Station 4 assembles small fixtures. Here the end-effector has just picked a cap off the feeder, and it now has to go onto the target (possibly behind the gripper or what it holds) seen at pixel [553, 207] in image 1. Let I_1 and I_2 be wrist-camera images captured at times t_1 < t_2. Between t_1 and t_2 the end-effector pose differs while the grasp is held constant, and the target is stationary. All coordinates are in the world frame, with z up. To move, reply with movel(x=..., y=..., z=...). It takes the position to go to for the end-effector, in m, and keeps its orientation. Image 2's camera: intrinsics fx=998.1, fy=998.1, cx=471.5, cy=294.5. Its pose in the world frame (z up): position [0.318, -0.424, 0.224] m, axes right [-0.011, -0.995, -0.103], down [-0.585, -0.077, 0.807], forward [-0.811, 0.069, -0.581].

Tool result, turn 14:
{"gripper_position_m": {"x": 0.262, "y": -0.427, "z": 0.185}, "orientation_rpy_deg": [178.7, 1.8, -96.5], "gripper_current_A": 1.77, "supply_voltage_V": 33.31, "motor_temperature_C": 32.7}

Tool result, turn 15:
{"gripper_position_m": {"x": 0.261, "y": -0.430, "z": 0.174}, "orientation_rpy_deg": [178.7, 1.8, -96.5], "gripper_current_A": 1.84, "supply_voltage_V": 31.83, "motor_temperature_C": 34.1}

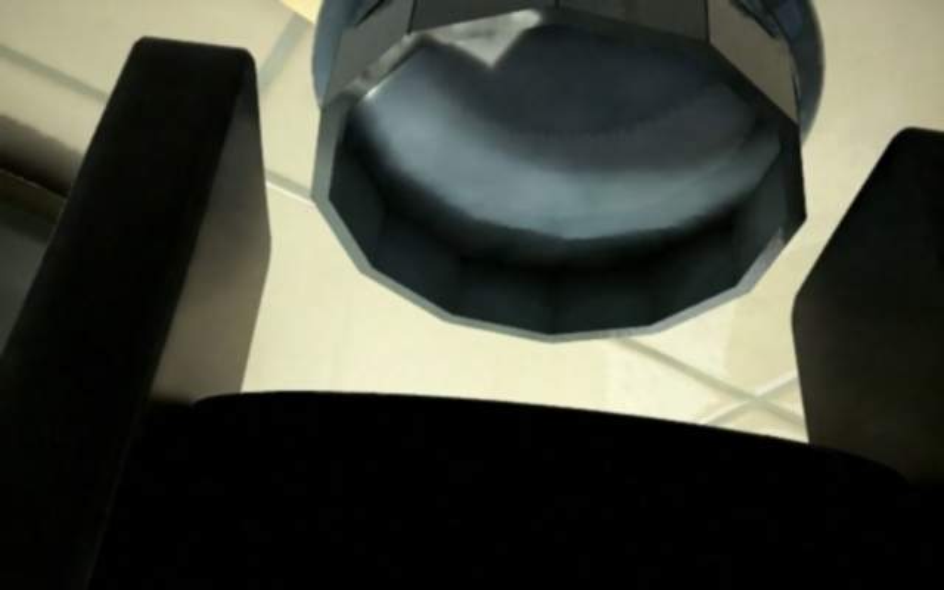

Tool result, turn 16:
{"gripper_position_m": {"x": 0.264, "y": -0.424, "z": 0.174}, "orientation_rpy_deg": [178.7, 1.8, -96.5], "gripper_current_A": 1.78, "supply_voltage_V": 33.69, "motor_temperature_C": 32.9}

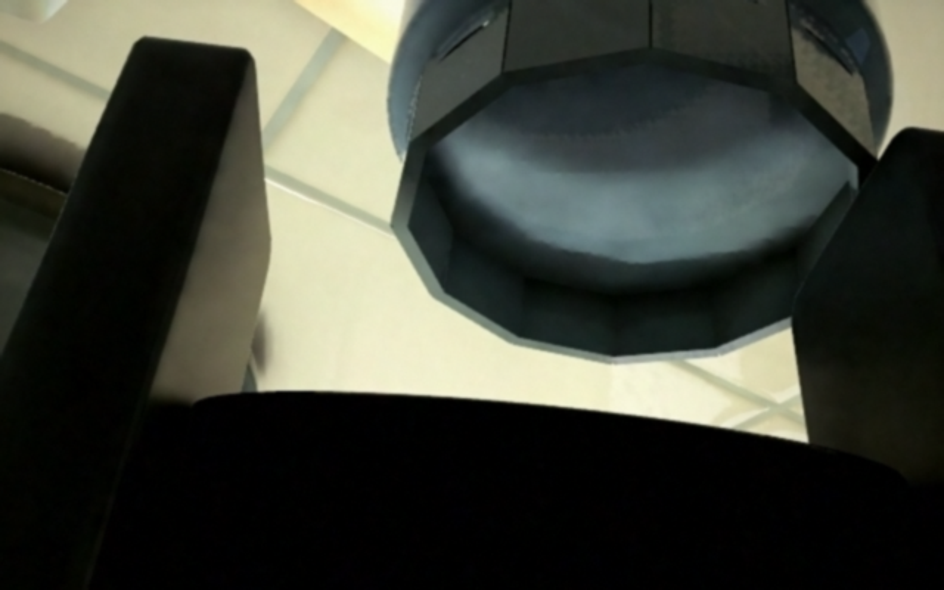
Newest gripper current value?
1.78 A
